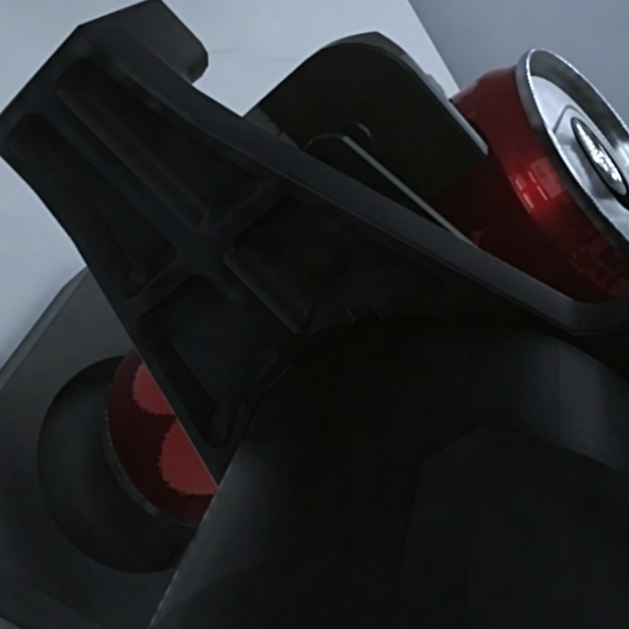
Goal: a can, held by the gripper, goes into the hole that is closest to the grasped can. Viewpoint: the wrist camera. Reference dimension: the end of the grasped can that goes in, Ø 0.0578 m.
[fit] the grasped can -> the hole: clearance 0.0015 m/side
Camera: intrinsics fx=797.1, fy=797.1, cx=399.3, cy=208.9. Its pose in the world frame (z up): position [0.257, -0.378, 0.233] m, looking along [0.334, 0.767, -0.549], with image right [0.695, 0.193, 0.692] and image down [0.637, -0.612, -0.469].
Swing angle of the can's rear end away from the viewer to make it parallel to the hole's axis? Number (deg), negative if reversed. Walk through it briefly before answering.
If it were straight, the can would be seen about 36° from end-on
It's seen about 40° from end-on
Its rear end leans 40 - 36 = 4° away from the viewer, so its leading end points toward the viewer
Answer: -4
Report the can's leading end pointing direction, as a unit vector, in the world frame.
[-0.01, -0.08, -1.00]
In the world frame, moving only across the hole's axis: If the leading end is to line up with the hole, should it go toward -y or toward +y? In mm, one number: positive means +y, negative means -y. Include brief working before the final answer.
Move toward the bottom of the picture ≈ 0.3 mm, along [0.86, -0.51, 0.00]
Move away from the viewer ≈ -10.8 mm, along [0.51, 0.86, 0.00]
y: 0.3 × -0.51 + -10.8 × 0.86 = -9.4 mm
Answer: -9.4
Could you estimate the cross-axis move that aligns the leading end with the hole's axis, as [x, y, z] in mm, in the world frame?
[-5.3, -9.4, 0.0]
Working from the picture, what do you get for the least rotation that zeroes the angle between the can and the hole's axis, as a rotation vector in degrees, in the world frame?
[5, -1, 0]
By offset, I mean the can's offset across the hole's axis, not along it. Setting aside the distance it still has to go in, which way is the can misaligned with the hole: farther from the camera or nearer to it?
Farther
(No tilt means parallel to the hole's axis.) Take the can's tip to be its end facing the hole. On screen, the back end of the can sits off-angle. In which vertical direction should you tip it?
Down
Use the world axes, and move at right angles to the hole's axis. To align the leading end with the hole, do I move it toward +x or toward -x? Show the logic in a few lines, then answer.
Move toward the bottom of the picture ≈ 0.3 mm, along [0.86, -0.51, 0.00]
Move away from the viewer ≈ -10.8 mm, along [0.51, 0.86, 0.00]
x: 0.3 × 0.86 + -10.8 × 0.51 = -5.3 mm
Answer: -x
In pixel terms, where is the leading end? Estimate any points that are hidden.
x=183, y=434
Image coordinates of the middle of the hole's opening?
x=145, y=457
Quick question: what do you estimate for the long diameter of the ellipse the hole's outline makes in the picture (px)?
220 px
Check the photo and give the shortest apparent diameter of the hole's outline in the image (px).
197 px
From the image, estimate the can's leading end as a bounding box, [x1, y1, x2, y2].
[98, 349, 256, 527]
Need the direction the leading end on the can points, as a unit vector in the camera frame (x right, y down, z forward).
[-0.71, 0.51, 0.48]
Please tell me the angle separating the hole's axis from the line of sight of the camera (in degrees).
33 deg
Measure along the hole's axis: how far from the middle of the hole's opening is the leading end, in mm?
5.0 mm
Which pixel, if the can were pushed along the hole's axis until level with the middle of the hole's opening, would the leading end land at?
x=173, y=439
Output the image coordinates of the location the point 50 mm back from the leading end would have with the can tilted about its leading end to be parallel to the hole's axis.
x=289, y=372
